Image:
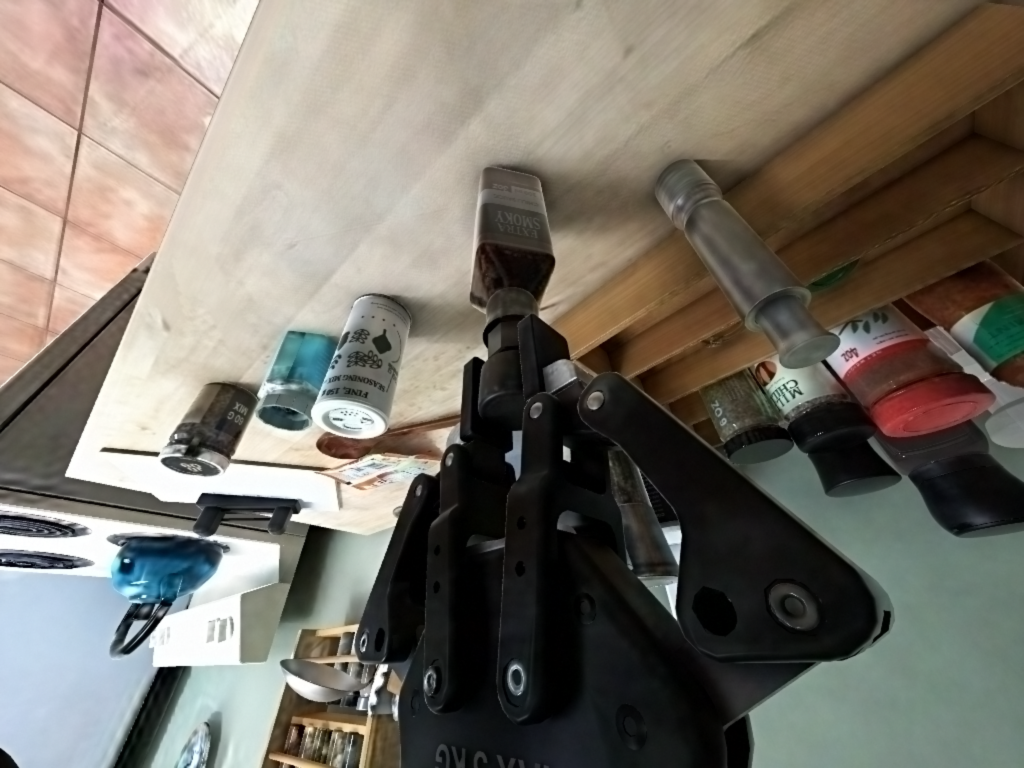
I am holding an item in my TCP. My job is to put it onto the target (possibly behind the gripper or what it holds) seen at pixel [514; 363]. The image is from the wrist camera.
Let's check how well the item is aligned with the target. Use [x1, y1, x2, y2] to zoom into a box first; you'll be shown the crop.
[430, 310, 560, 440]
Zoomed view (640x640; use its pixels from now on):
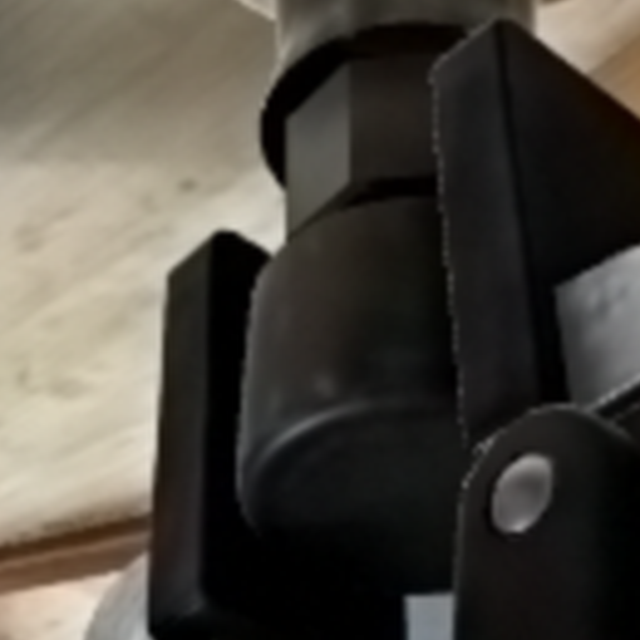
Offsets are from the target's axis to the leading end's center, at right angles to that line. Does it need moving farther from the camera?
Yes.
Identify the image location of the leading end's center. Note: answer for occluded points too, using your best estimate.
[419, 313]
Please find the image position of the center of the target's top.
[415, 262]
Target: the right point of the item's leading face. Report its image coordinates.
[587, 305]
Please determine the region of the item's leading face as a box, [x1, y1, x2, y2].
[250, 196, 587, 413]
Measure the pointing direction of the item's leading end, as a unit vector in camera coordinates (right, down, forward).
[-0.02, -0.78, 0.62]
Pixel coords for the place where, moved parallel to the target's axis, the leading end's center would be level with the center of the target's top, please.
[415, 242]
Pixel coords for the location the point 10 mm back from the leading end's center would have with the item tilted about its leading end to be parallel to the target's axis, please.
[424, 414]
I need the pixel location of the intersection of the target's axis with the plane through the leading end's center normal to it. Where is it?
[418, 332]
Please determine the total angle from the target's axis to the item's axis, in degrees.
1
